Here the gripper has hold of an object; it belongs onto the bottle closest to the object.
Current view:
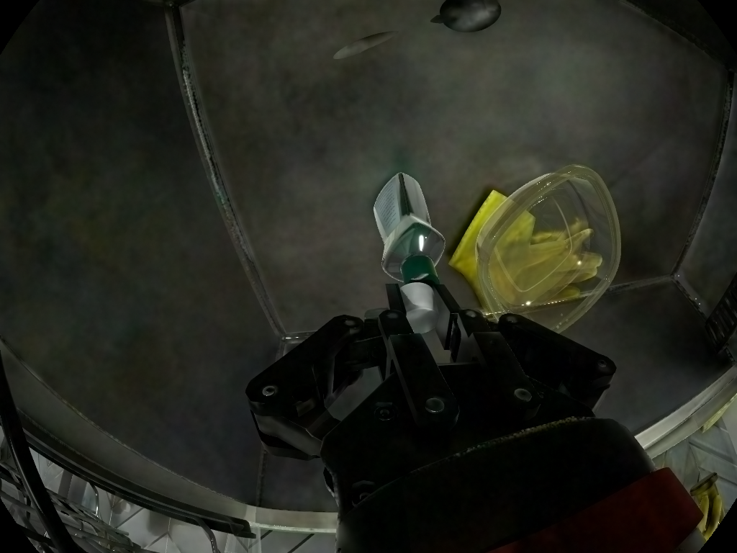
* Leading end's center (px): (413, 296)
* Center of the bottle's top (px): (422, 286)
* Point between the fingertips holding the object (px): (412, 302)
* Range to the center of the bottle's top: 17.0 cm
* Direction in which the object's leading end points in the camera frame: [-0.04, -0.69, 0.72]
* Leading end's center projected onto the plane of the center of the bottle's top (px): (412, 291)
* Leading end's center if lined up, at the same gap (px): (423, 291)
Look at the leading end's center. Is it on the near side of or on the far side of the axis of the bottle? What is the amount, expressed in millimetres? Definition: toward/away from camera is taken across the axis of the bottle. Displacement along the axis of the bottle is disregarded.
2.0 mm to the far side
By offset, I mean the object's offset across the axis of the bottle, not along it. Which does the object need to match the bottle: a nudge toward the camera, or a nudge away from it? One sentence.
It needs a nudge toward the camera.
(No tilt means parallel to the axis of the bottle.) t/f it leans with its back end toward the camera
false
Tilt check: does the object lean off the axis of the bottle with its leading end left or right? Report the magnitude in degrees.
2° right
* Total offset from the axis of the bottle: 6.5 mm
